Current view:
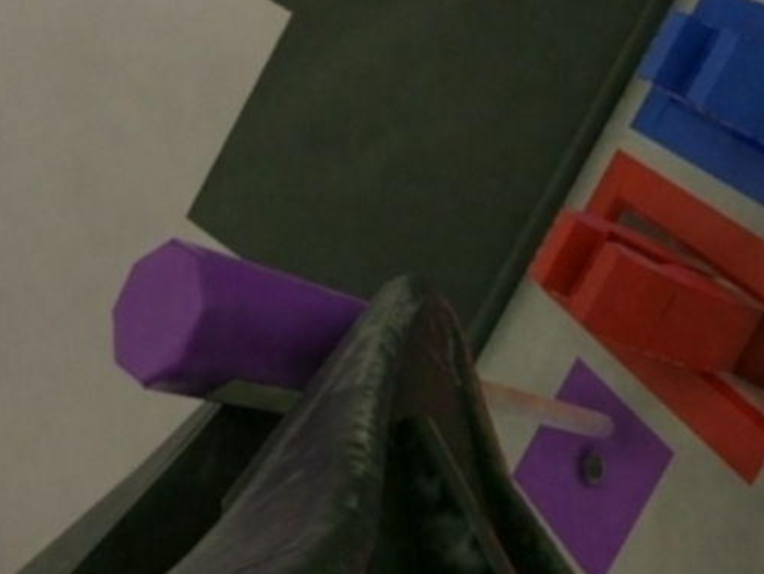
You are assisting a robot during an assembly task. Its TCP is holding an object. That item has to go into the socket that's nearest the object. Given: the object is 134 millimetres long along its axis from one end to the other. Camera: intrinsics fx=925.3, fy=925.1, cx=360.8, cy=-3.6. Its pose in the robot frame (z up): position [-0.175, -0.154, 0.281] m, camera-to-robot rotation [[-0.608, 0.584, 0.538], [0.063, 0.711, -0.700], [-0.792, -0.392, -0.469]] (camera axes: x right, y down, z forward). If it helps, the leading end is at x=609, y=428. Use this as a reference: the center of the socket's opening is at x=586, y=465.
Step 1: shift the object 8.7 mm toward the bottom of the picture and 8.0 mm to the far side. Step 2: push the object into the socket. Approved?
Not yet. Swing the object's back end 16° to the far side, pivoting on its leading end. Then make that move, and slide it straight in.
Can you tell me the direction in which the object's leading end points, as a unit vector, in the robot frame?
[0.25, -0.13, -0.96]
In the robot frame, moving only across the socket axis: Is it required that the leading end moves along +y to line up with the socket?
Yes
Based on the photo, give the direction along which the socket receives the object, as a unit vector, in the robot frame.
[0.00, 0.00, -1.00]
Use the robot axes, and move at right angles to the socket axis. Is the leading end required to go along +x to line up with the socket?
Yes
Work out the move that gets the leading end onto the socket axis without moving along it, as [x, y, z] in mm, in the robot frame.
[11.0, 4.2, 0.0]
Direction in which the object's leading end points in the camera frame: [0.60, 0.43, 0.68]
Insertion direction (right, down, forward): [0.79, 0.39, 0.47]
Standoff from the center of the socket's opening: 3.2 mm
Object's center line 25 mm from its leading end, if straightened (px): x=529, y=407
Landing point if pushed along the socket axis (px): x=618, y=430
